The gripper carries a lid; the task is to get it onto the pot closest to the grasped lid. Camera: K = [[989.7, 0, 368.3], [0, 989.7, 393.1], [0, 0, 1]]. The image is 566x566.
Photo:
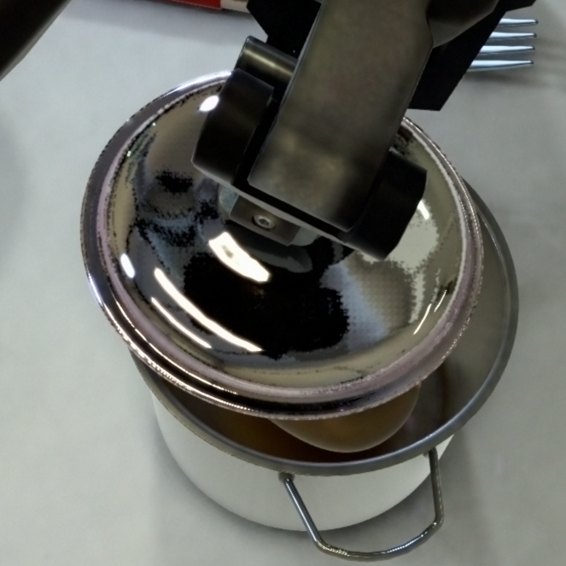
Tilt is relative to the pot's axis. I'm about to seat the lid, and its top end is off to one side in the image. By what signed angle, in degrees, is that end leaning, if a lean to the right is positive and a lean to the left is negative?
4.7°
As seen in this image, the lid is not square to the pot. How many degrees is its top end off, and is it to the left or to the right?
4.7 degrees, to the right
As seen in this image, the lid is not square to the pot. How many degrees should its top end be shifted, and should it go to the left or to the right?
4.7 degrees, to the left
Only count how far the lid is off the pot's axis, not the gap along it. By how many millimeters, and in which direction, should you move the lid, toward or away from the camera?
9 mm toward the camera
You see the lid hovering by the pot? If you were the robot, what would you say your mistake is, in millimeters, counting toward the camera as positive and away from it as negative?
-9 mm
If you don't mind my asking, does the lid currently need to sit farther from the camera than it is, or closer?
closer
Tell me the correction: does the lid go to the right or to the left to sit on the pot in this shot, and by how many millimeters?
To the right, 9 millimeters
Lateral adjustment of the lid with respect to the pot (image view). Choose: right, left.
Right
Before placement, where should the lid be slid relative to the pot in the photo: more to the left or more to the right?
It should be slid more to the right.
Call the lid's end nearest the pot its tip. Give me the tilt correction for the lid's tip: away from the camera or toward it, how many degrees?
Away from the camera, 1.6°
